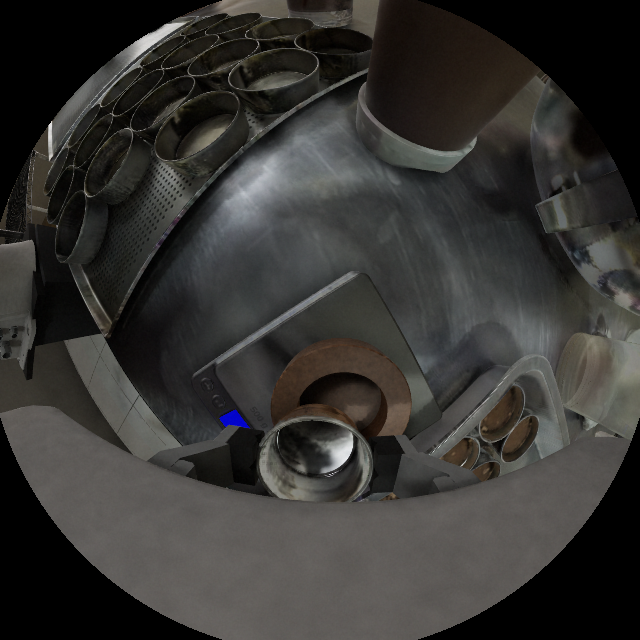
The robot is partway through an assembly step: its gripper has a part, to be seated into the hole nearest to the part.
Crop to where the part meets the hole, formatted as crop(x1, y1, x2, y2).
crop(230, 330, 450, 550)
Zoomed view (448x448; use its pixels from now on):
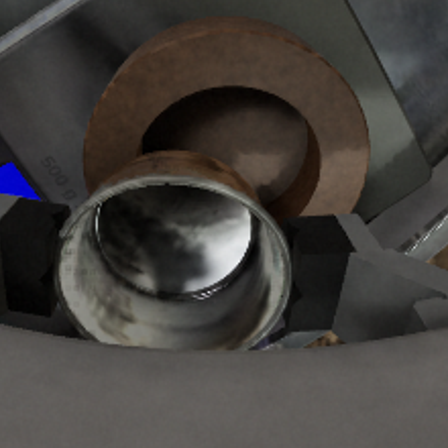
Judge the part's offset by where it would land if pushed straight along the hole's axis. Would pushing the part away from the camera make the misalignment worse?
Yes
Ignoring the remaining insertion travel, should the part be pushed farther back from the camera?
No.
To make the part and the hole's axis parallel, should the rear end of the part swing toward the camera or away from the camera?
Away
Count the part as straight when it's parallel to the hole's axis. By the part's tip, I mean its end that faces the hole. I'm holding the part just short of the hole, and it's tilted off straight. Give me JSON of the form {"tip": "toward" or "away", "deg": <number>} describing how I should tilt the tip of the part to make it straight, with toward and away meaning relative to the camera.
{"tip": "toward", "deg": 10}
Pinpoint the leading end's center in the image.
(174,230)
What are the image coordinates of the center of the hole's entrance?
(228,173)
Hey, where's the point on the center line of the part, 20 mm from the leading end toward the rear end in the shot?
(171,275)
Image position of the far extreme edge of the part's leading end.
(177,300)
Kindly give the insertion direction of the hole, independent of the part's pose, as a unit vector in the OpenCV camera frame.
[0.03, -0.09, 1.00]
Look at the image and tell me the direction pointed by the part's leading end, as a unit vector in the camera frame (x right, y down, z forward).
[0.01, 0.09, 1.00]
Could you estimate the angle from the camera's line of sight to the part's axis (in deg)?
26°
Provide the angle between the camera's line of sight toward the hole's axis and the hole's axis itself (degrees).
29°
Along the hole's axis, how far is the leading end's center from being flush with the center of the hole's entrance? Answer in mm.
8.5 mm
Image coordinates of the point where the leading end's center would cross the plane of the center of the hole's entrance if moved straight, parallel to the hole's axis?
(176,210)
